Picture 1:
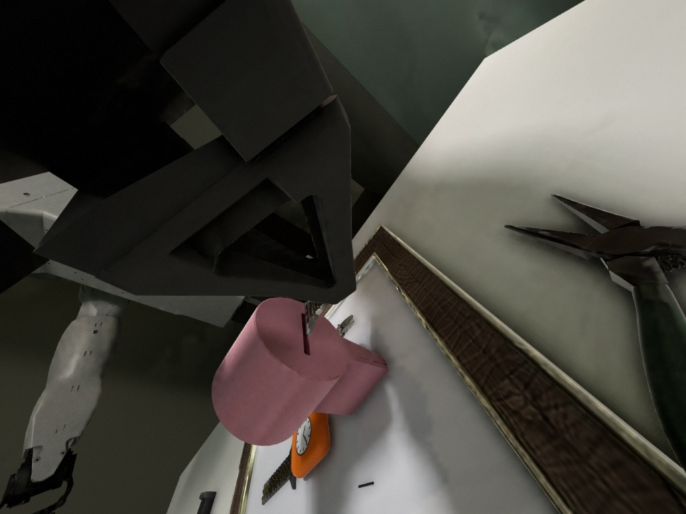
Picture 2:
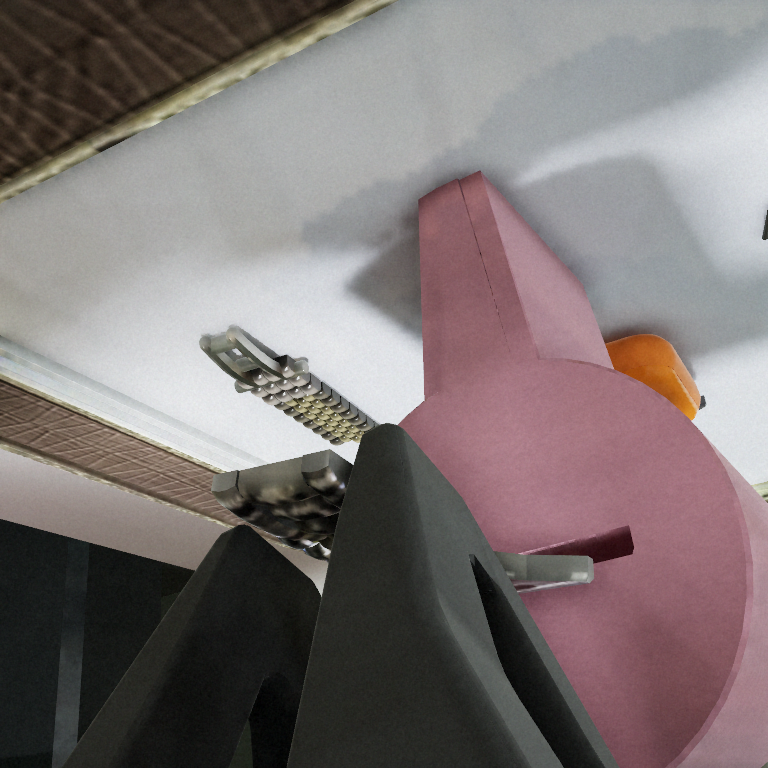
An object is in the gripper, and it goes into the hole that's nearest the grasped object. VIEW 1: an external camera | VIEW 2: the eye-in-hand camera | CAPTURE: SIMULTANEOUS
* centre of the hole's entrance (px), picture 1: (305,331)
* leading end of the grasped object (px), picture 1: (306,317)
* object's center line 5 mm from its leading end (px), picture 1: (312,310)
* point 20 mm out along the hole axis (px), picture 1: (325,304)
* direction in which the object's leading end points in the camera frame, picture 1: [-0.64, 0.76, 0.05]
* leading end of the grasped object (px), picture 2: (472,590)
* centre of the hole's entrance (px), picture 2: (509,569)
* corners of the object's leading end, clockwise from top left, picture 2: (372,595), (593,559), (594,583), (370,616)
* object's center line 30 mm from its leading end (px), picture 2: (303,510)
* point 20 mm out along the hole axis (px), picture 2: (429,539)
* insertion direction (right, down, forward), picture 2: [0.55, 0.33, 0.77]
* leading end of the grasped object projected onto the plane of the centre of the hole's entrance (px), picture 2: (498,598)
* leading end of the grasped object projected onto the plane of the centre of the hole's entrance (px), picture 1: (300,327)

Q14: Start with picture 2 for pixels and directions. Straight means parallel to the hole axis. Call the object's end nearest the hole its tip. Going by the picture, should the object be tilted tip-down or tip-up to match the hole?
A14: tip-up

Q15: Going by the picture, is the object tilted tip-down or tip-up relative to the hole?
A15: tip-down

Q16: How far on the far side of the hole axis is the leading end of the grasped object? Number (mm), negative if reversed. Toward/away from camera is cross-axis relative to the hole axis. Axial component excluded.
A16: 0.3

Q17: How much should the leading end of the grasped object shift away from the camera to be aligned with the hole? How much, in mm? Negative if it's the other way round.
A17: -0.3

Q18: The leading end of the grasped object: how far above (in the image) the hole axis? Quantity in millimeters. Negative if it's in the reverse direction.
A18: -3.9

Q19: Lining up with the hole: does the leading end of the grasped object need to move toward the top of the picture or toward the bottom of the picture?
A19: up

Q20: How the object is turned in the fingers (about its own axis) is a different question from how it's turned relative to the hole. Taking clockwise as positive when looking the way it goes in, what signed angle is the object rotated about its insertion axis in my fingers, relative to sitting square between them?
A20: 19°

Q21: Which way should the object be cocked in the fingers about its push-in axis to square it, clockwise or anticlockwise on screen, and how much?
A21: anticlockwise, 19°

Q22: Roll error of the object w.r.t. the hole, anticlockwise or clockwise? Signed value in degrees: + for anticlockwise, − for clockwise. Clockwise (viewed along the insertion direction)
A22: -6

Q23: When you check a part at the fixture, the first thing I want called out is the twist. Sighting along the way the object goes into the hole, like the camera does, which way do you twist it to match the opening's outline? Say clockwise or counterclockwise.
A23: counterclockwise

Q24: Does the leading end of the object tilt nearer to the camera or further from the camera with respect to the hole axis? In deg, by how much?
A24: nearer, 8°

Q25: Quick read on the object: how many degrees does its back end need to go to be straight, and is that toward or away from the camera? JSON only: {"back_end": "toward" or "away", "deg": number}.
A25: {"back_end": "toward", "deg": 8}

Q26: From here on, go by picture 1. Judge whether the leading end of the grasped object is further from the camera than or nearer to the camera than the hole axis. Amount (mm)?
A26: further, 0.5 mm
